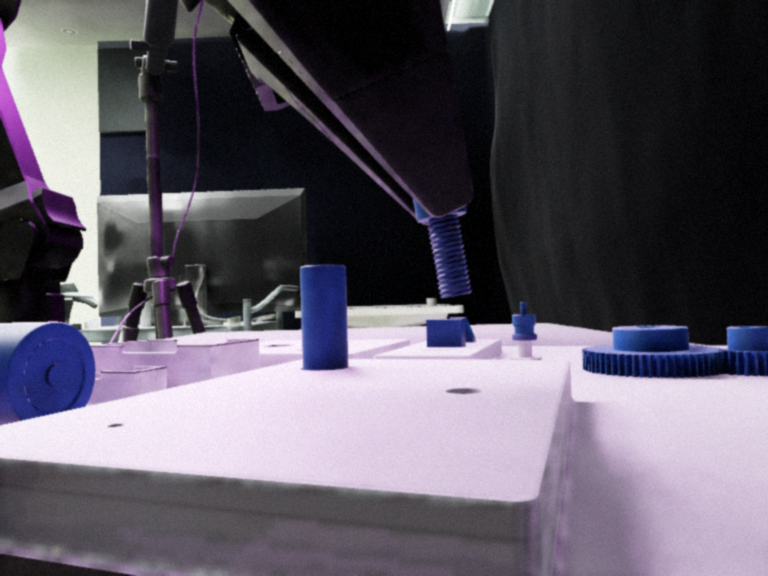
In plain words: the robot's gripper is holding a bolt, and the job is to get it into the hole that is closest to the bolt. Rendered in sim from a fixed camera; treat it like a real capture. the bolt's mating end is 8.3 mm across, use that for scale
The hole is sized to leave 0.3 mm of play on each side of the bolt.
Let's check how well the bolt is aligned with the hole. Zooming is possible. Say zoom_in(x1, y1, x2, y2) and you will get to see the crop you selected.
zoom_in(320, 170, 580, 430)
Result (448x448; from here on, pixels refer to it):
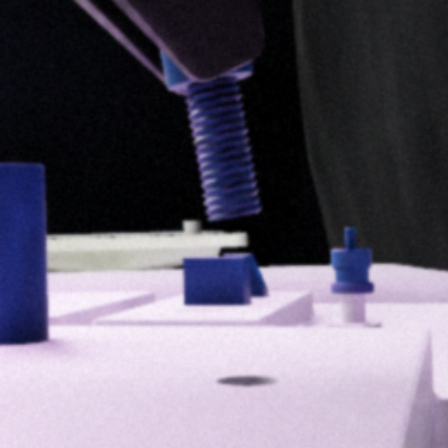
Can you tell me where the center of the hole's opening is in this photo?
[248, 380]
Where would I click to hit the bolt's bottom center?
[234, 216]
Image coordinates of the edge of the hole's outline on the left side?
[217, 380]
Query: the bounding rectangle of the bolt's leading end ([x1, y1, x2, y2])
[207, 211, 262, 221]
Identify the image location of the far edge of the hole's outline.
[248, 375]
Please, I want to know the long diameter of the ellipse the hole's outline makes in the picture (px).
64 px
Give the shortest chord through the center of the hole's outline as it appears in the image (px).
10 px
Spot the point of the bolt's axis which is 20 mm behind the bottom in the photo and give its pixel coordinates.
[211, 84]
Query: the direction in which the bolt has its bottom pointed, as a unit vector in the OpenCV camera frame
[0.17, 0.99, -0.02]
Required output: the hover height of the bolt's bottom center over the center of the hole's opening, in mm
23 mm
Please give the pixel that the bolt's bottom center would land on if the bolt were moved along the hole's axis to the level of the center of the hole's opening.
[240, 375]
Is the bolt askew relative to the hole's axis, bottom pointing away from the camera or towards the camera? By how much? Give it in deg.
away, 1°
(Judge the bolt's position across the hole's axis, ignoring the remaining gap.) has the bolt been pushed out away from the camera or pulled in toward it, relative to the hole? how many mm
pushed out away from the camera, 5 mm
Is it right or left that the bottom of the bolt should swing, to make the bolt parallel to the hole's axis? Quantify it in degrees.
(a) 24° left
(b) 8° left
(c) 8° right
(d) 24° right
b
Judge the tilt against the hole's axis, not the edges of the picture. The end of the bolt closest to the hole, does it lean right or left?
It leans right.
